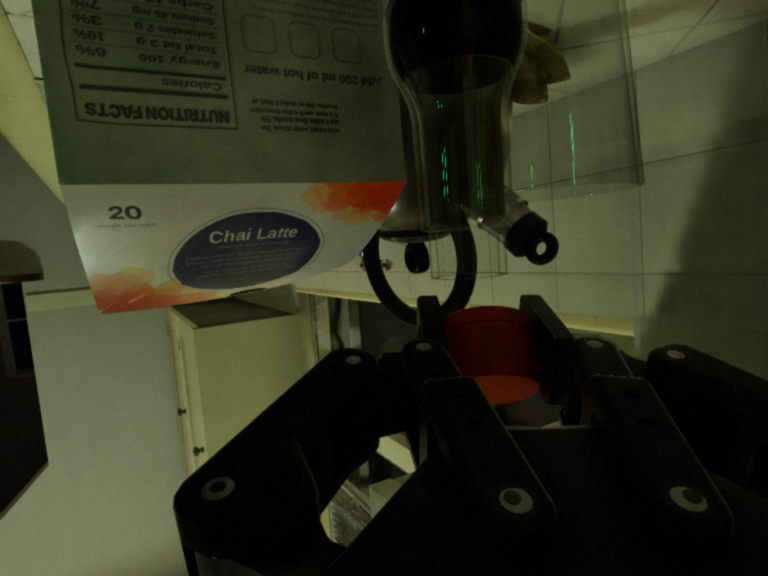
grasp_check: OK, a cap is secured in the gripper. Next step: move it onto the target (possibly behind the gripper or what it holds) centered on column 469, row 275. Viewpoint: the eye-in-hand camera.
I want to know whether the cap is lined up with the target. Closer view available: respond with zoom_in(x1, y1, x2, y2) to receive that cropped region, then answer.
zoom_in(370, 240, 560, 430)
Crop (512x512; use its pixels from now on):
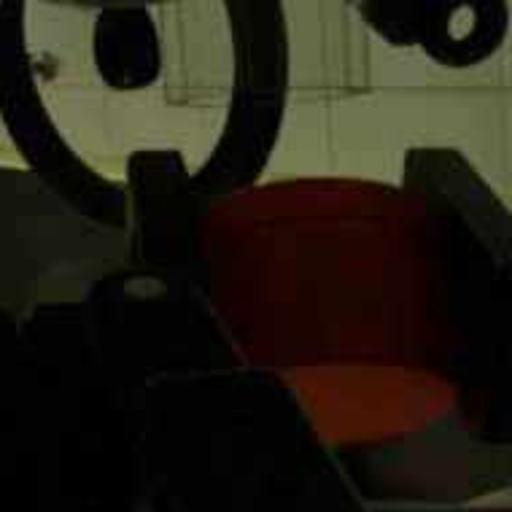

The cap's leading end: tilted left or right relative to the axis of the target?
Left

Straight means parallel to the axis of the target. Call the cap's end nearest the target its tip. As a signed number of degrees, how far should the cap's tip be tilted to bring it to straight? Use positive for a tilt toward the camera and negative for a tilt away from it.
+35°

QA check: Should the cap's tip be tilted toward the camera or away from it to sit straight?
The tip should be tilted 35° toward the camera.

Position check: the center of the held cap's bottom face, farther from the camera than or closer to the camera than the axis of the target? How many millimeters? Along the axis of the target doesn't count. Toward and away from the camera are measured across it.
Can't tell exactly from this view: probably between 14.0 mm closer and 6.0 mm farther. I'd look again from closer, or from another side.
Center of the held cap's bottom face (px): (303, 234)
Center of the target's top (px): (266, 96)
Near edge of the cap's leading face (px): (296, 176)
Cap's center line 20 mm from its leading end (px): (322, 387)
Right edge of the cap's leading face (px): (433, 222)
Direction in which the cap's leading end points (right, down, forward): [-0.01, -0.86, 0.51]
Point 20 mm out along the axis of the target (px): (276, 249)

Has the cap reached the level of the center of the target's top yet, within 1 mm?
No
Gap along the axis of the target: 17.3 mm
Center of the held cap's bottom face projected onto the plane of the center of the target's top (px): (295, 97)
